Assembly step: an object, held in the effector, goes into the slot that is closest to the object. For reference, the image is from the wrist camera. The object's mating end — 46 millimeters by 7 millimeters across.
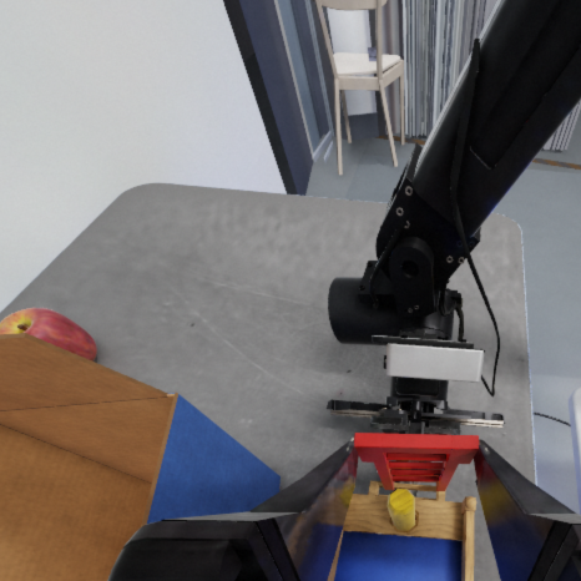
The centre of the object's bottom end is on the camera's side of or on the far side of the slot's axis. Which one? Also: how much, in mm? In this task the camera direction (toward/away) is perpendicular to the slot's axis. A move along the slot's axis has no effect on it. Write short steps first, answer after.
Lower end at (415, 487), slot at (407, 491)
Gap along the axis ≈ 8.4 mm
Pushed straight in, it lands at (415, 490)
Its miss has a component of 0.6 px away from the camera
Scale that way ≈ 1.2 px/mm
Offset = 0.6 / 1.2 = 0.5 mm
Answer: Far side, 0.5 mm
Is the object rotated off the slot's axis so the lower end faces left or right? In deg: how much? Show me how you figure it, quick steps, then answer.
Lower end at (415, 487)
50 mm back along its center line: (415, 470)
If it were straight, that would be at (414, 463)
The difference has a component of 0.6 px right
At about 1.59 px/mm, that's 0.6 / 1.59 = 0.4 mm
Its back end leans asin(0.4 / 50) = 0° that way
Answer: 0°
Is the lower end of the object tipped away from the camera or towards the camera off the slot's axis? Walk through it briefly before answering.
If it were straight, the object would be seen about 17° from end-on
It's seen about 12° from end-on
Its back end leans 17 - 12 = 5° towards the camera, so its lower end points away from the camera
Answer: Away
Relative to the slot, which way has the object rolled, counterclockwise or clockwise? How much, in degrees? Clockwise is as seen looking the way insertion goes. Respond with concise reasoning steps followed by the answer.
Across its lower end, its midline runs from (387, 487) to (442, 488)
Matched to the slot, that would run from (387, 485) to (442, 490)
So it's rolled about 4° counterclockwise
Answer: Counterclockwise, 4°
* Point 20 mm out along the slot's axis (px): (406, 484)
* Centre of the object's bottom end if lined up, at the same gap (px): (406, 488)
